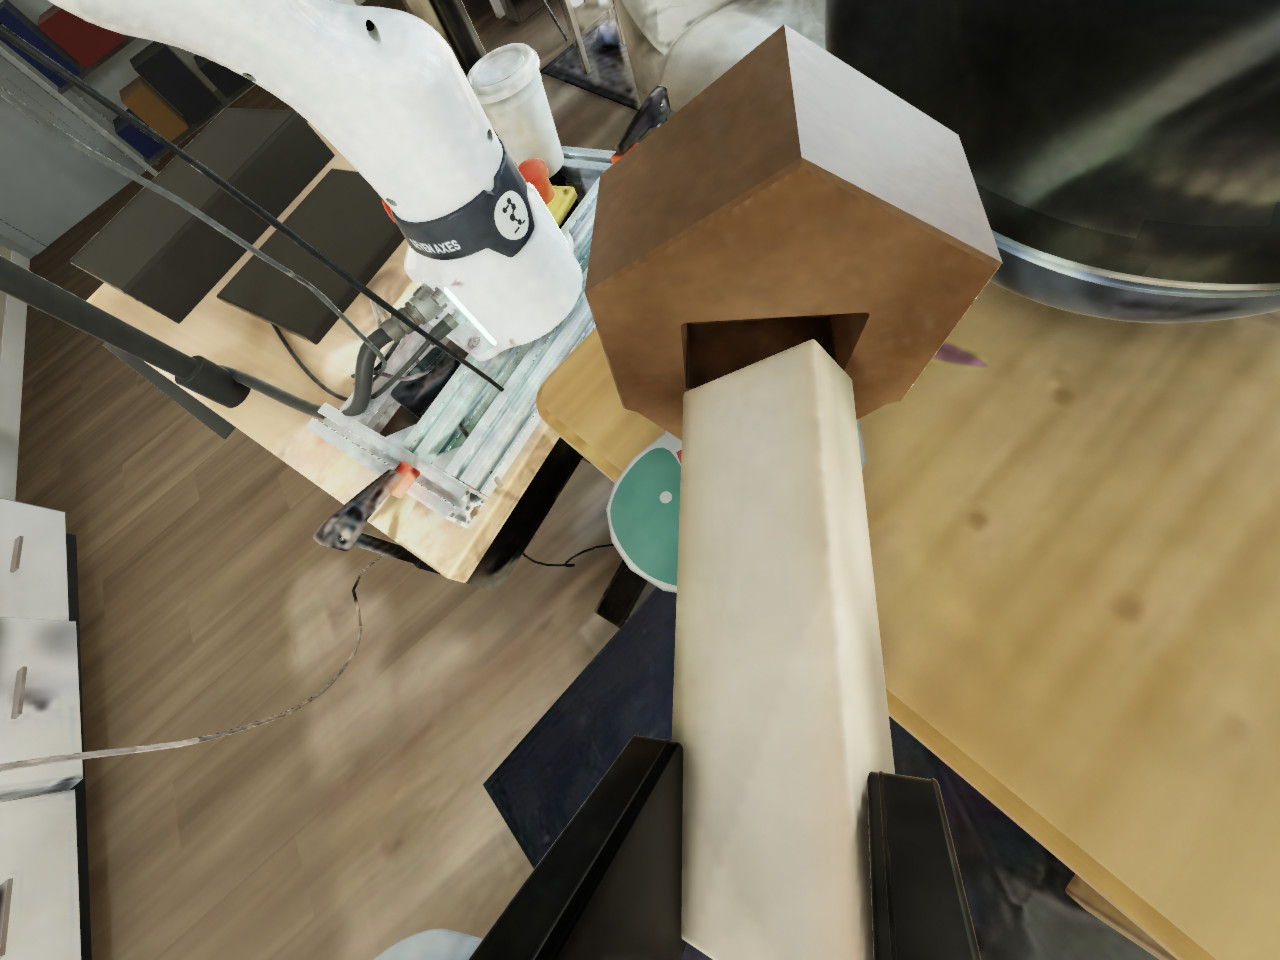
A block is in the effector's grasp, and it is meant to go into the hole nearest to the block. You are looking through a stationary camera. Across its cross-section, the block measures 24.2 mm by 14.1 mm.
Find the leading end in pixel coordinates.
x=763, y=385

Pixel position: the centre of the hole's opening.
x=765, y=355

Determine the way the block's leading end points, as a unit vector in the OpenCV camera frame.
[0.06, -0.94, 0.33]

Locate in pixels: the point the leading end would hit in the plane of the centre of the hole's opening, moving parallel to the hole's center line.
x=761, y=357

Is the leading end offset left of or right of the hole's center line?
left

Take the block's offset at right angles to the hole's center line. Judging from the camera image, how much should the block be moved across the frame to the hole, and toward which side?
1 mm toward the right

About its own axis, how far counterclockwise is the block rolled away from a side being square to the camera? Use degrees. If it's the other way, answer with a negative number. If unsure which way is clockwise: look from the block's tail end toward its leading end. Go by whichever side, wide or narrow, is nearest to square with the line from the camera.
29

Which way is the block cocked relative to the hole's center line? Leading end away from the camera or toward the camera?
toward

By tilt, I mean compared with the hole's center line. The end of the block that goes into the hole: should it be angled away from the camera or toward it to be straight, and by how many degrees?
Away from the camera, 3°

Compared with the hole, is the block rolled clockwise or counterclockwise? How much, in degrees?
counterclockwise, 36°

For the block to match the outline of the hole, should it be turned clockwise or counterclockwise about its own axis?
clockwise

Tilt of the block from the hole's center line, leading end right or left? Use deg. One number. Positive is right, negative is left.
1

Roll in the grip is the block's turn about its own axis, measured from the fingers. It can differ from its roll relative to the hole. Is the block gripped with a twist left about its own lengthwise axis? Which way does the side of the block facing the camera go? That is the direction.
yes
